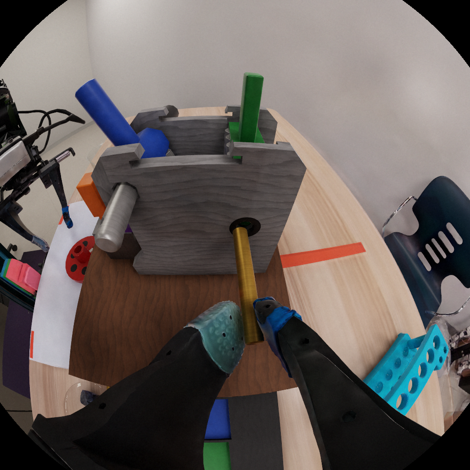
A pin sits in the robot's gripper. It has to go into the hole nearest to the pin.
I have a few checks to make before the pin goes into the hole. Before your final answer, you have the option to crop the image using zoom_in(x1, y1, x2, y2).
zoom_in(180, 190, 280, 290)
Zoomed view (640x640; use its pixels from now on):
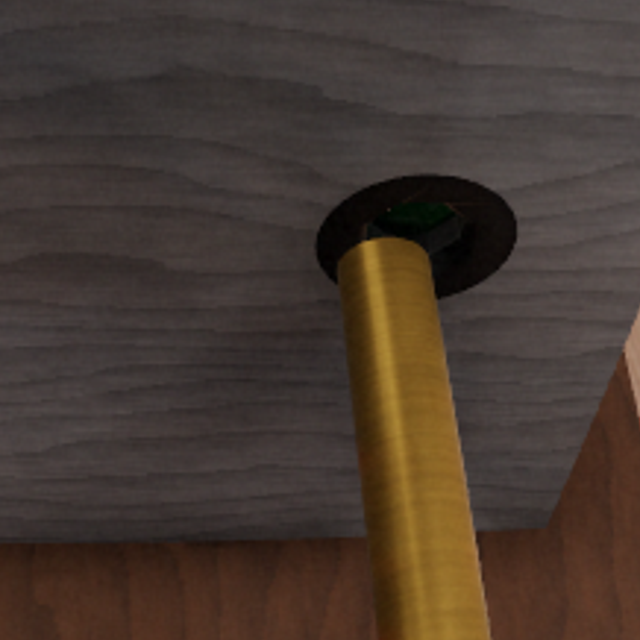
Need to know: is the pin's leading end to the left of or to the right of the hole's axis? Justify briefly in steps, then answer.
Leading end at [382, 262], hole at [417, 241]
Gap along the axis ≈ 3.4 mm
Pushed straight in, it lands at [379, 231]
Its miss has a component of 36.5 px left
Scale that way ≈ 11.37 px/mm
Offset = 36.5 / 11.37 = 3.2 mm
Answer: Left
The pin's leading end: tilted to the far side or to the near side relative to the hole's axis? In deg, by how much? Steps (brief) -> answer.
If it were straight, the pin would be seen about 53° from end-on
It's seen about 51° from end-on
Its tail end leans 53 - 51 = 2° to the near side, so its leading end points to the far side
Answer: 2° to the far side
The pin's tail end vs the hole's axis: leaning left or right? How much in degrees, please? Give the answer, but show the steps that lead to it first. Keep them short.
Leading end at [382, 262]
30 mm back along its center line: [426, 582]
If it were straight, that would be at [409, 587]
The difference has a component of 17.4 px right
At about 13.71 px/mm, that's 17.4 / 13.71 = 1.3 mm
Its tail end leans asin(1.3 / 30) = 2° that way, so its leading end points left
Answer: 2° right
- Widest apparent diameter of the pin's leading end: 93 px
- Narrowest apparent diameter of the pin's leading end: 58 px
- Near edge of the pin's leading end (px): [379, 232]
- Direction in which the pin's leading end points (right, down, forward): [-0.09, -0.79, 0.61]
